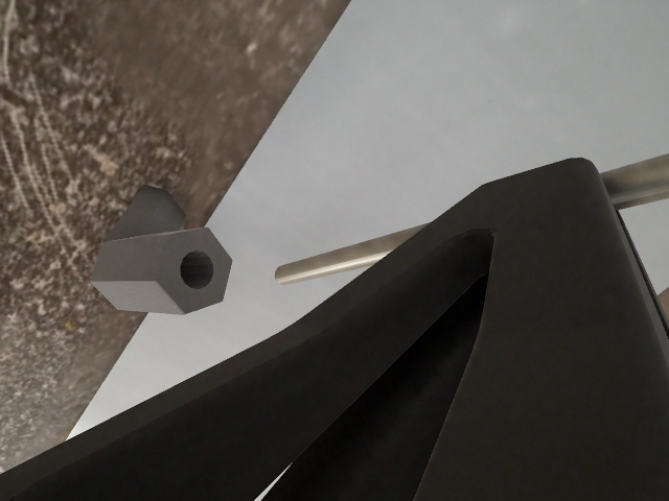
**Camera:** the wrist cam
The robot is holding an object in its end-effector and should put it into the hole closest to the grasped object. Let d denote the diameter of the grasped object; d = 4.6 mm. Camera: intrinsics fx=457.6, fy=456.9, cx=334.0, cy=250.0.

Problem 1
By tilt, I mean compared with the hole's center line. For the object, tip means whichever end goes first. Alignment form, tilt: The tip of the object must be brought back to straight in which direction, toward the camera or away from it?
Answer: The tip must be brought back 11° toward the camera.
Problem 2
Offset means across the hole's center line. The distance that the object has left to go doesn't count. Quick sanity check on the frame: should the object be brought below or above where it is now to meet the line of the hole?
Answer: Above
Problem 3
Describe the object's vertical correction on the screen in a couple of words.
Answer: Move it up
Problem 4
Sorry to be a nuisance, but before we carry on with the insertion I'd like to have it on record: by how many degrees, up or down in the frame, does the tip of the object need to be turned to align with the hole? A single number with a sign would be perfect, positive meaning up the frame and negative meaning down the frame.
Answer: +8°
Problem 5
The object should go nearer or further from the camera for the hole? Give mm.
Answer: Nearer, 4 mm.
